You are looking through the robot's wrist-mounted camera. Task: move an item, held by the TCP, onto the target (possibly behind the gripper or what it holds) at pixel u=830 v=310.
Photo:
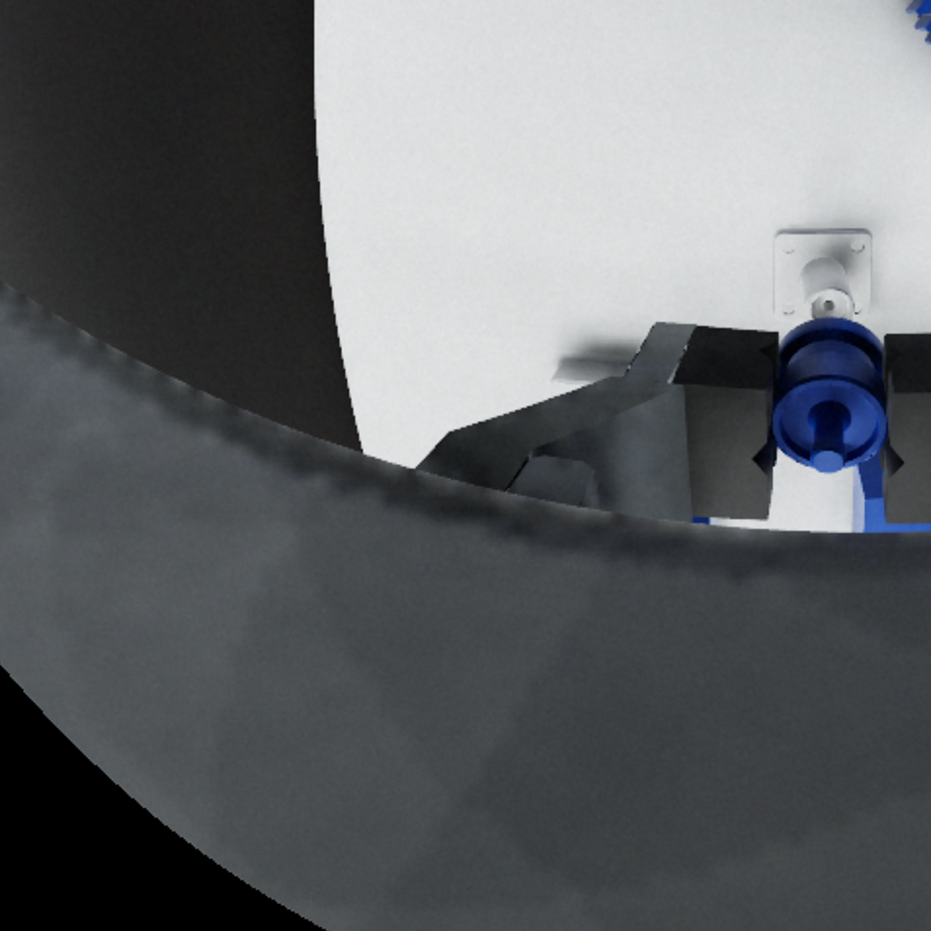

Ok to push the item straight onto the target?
Not yet. Swing the item's back end 5.8° to the right, pivoting on its leading end. Move the item 1.5 mm to the right and 4.0 mm away from the viewer. Then slide it straight on.
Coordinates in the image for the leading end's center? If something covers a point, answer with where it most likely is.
[831, 364]
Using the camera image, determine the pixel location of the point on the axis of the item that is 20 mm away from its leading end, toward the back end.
[828, 450]
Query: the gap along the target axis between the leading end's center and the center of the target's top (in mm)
26.4 mm
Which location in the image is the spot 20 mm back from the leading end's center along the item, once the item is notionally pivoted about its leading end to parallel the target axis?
[847, 448]
